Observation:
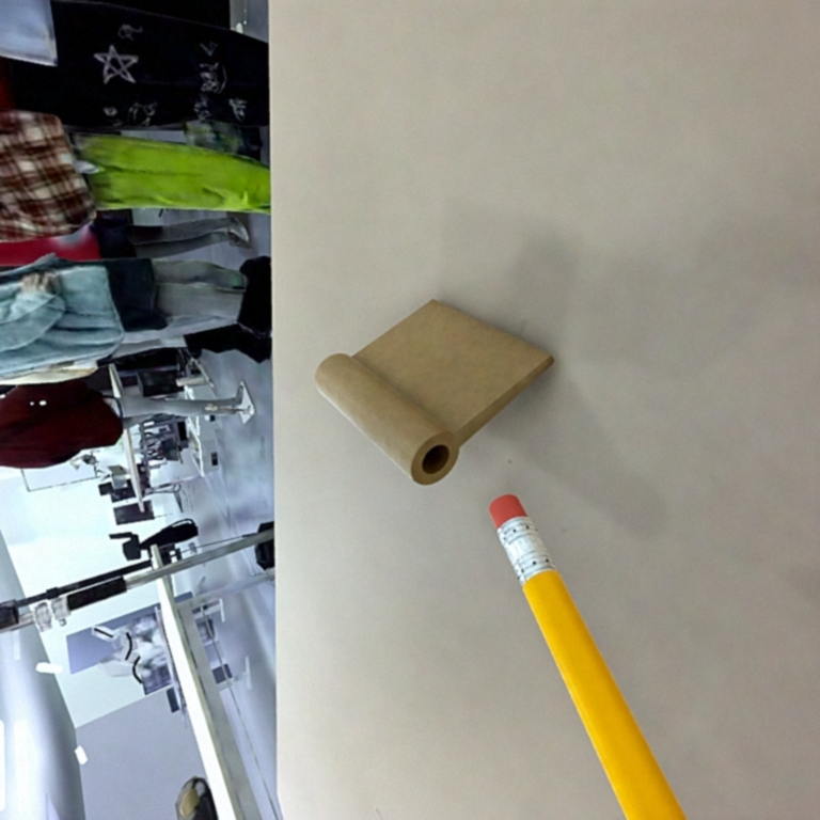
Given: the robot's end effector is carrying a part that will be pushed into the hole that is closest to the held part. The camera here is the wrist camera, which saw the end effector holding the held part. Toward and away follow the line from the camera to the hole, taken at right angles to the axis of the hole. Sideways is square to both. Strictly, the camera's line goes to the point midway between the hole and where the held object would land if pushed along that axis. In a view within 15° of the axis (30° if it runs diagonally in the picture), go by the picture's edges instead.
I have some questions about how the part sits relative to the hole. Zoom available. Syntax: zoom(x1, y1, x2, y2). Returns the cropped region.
zoom(330, 340, 680, 690)
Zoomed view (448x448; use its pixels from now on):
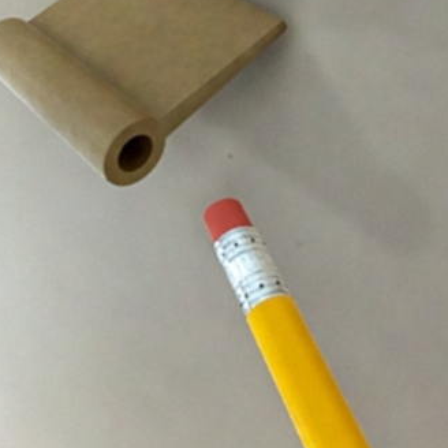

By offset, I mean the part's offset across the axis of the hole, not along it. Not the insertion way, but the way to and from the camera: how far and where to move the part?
9 mm farther from the camera

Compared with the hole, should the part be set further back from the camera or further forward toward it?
Further back

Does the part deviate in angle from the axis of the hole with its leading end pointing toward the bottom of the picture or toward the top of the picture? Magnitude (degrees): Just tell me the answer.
up, 21°

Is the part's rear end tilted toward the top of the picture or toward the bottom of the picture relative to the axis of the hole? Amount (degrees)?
down, 21°

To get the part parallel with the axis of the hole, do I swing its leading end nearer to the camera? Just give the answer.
yes

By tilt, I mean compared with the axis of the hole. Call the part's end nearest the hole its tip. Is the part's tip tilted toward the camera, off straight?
No.

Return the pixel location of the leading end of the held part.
[221, 209]

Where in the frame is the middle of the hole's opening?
[135, 153]

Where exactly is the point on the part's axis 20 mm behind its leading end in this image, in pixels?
[274, 319]

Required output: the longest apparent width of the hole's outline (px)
44 px

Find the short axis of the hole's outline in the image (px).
28 px

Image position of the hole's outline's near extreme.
[124, 144]

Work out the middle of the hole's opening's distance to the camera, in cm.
13.5 cm

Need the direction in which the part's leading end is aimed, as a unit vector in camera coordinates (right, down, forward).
[-0.25, -0.65, 0.72]

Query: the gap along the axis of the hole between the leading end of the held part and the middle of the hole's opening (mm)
29 mm

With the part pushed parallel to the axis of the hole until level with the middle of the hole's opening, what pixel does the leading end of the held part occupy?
[120, 126]
